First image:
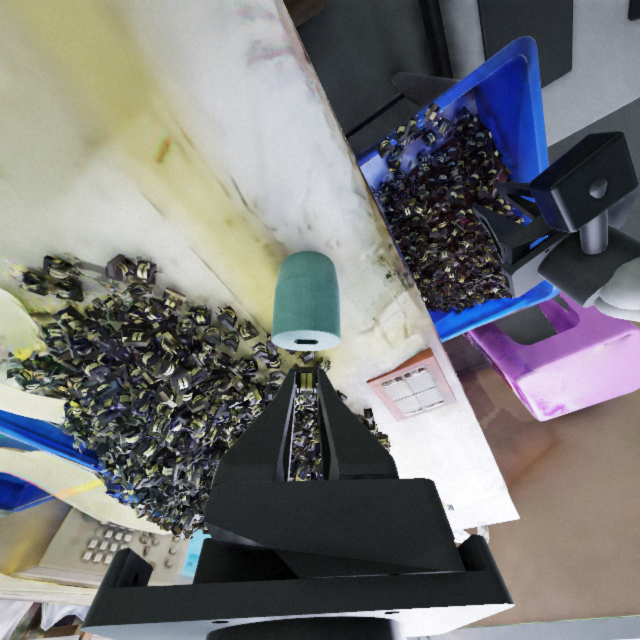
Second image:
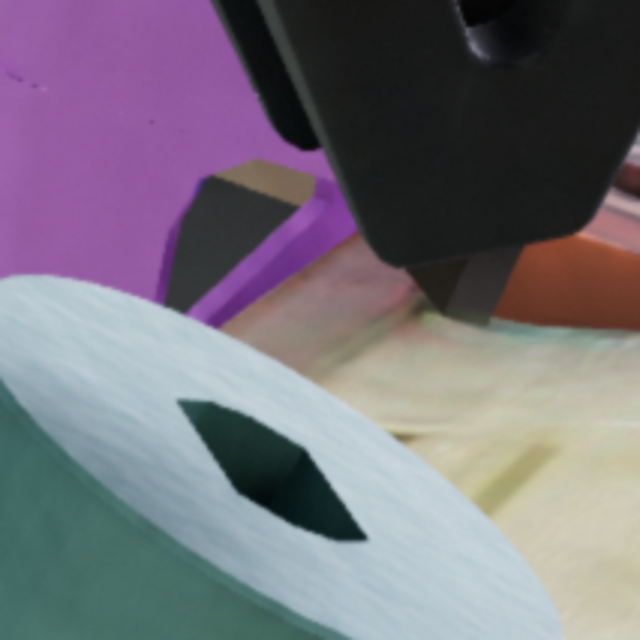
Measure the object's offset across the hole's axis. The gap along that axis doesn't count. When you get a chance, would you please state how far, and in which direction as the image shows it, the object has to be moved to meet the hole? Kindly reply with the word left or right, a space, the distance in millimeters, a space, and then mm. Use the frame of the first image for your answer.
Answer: left 0.7 mm
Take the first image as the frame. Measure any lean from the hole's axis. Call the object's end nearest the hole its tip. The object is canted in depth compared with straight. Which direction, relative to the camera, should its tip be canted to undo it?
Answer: Toward the camera
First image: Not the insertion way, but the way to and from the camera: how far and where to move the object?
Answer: 1.9 mm closer to the camera
